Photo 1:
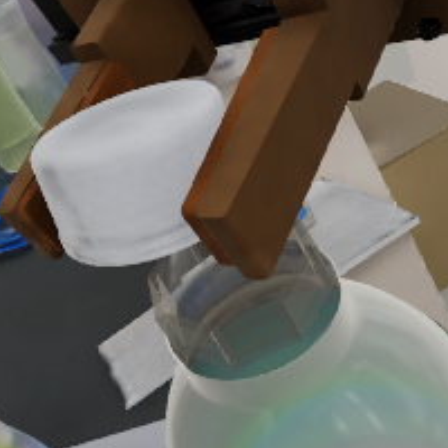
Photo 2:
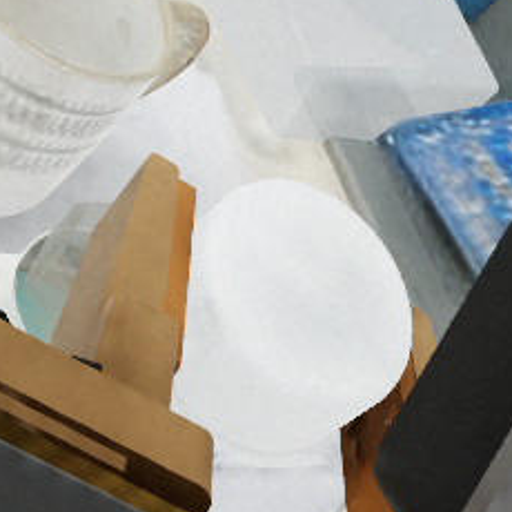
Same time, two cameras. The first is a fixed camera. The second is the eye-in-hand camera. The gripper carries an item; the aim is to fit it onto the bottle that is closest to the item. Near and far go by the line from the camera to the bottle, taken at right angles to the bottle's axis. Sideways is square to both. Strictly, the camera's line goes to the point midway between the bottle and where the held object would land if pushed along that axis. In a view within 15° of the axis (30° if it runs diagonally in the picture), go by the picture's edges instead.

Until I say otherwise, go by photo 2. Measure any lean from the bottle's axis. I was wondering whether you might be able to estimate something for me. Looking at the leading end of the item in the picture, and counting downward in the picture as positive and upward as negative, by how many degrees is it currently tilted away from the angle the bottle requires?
-2°

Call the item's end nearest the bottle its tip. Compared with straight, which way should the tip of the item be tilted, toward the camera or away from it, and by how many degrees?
Toward the camera, 11°

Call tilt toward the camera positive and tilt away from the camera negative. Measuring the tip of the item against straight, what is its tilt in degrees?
-11°

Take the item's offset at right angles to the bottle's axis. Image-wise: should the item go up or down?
Up

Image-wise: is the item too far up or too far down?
Too far down
